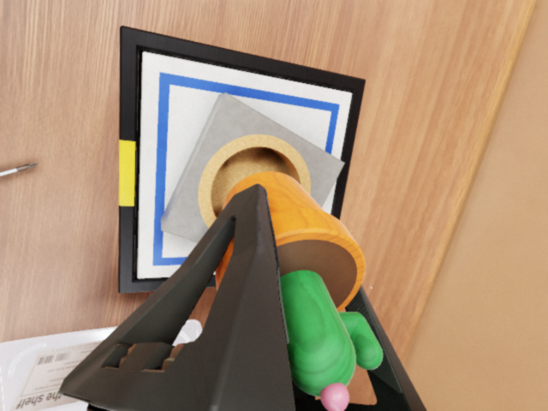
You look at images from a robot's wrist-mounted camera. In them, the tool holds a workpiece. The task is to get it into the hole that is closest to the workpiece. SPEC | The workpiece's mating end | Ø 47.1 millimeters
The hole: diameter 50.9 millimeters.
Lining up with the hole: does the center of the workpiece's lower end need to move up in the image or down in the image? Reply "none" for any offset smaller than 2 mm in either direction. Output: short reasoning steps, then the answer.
Leading end at (264, 208), hole at (258, 194)
Gap along the axis ≈ 7.7 mm
Pushed straight in, it lands at (260, 204)
Its miss has a component of 10.1 px down in the image
Scale that way ≈ 1.77 px/mm
Offset = 10.1 / 1.77 = 5.7 mm
Answer: up
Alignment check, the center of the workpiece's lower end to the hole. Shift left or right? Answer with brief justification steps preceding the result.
Leading end at (264, 208), hole at (258, 194)
Gap along the axis ≈ 7.7 mm
Pushed straight in, it lands at (260, 204)
Its miss has a component of 2.1 px right
Scale that way ≈ 1.76 px/mm
Offset = 2.1 / 1.76 = 1.2 mm
Answer: left
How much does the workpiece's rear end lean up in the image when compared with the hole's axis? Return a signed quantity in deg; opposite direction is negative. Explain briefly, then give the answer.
Leading end at (264, 208)
50 mm back along its center line: (291, 278)
If it were straight, that would be at (307, 244)
The difference has a component of 34.8 px down in the image
At about 2.34 px/mm, that's 34.8 / 2.34 = 14.9 mm
Its rear end leans asin(14.9 / 50) = 17° that way, so its leading end points up in the image
Answer: -17
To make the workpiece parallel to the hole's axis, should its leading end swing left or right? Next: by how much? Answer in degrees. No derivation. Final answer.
left, 6 degrees
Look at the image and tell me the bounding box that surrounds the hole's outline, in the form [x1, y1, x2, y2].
[211, 147, 300, 238]
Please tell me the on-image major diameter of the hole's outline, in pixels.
94 px
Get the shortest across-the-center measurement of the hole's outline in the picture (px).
87 px
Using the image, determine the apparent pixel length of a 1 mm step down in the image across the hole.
1.8
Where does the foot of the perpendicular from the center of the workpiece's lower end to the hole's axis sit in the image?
(262, 198)
